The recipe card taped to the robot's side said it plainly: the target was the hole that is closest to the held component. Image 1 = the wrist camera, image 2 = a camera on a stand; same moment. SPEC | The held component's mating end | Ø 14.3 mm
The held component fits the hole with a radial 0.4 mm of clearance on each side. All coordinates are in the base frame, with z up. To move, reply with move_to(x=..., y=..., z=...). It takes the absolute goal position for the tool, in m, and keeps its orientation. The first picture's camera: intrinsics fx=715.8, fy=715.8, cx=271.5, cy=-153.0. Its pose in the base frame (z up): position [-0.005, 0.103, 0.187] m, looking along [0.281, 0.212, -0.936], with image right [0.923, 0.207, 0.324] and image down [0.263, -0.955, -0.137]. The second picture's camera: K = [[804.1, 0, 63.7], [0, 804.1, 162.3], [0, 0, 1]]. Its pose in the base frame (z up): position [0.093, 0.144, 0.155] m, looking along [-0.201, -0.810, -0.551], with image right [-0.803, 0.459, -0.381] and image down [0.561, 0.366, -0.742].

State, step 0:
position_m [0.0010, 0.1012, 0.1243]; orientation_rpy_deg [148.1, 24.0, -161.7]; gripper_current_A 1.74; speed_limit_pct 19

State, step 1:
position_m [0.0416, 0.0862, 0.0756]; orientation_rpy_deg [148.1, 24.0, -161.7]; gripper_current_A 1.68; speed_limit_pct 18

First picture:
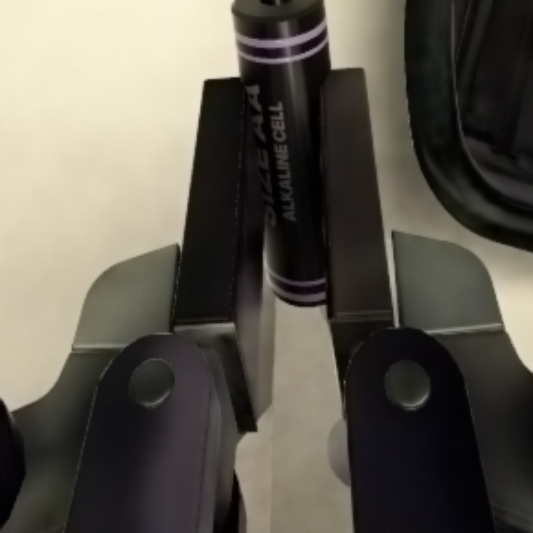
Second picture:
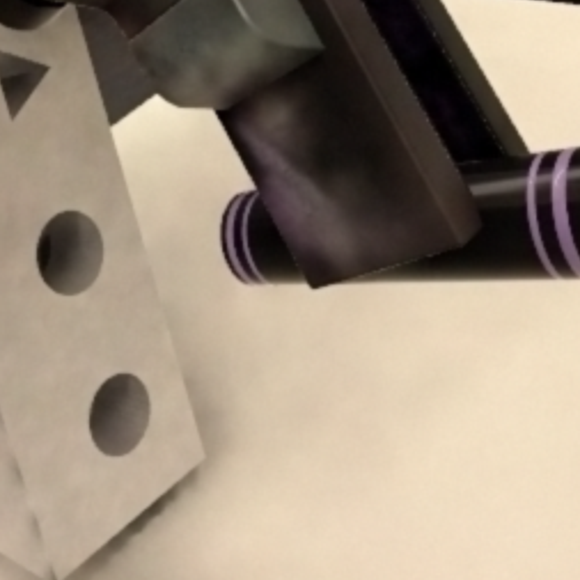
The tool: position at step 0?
[0.0010, 0.1012, 0.1243]

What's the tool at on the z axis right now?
0.0756 m

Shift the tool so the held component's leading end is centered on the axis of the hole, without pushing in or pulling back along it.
move_to(x=0.0493, y=0.0885, z=0.0784)
